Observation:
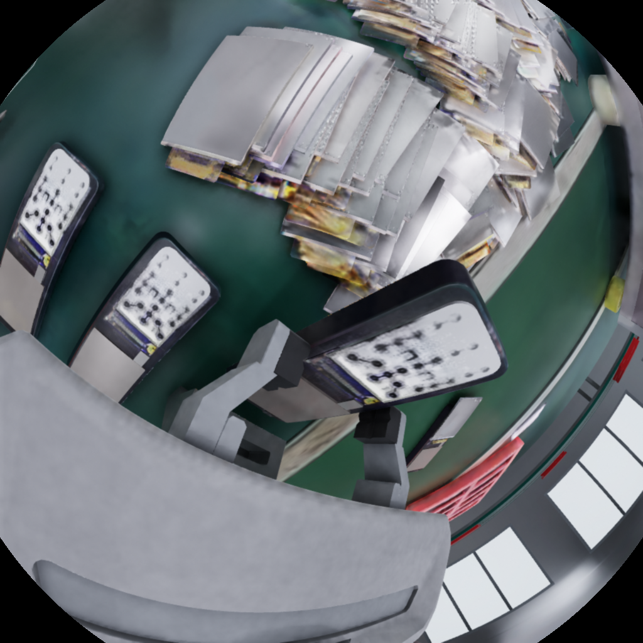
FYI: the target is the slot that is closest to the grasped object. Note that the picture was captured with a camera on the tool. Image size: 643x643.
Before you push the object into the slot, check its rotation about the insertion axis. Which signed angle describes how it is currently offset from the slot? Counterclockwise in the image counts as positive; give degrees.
-2.4°
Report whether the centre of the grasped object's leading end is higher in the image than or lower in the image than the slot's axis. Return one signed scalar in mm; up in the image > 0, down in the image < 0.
26.7
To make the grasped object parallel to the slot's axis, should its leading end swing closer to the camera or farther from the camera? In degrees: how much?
closer, 4.8 degrees
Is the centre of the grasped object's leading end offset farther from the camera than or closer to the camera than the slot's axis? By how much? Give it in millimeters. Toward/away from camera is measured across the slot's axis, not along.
farther, 7.2 mm
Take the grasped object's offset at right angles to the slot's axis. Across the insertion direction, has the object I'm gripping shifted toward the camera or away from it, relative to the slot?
It has shifted away from the camera.
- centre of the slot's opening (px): x=236, y=444
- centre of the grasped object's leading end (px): x=254, y=398
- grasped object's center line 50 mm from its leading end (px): x=310, y=383
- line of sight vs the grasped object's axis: 31.5 degrees
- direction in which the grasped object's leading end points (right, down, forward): [-0.69, 0.35, 0.63]
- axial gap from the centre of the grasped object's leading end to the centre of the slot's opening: 15.3 mm
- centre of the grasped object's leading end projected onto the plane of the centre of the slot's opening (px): x=240, y=401
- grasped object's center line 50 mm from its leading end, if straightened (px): x=316, y=383
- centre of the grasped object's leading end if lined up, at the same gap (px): x=250, y=444
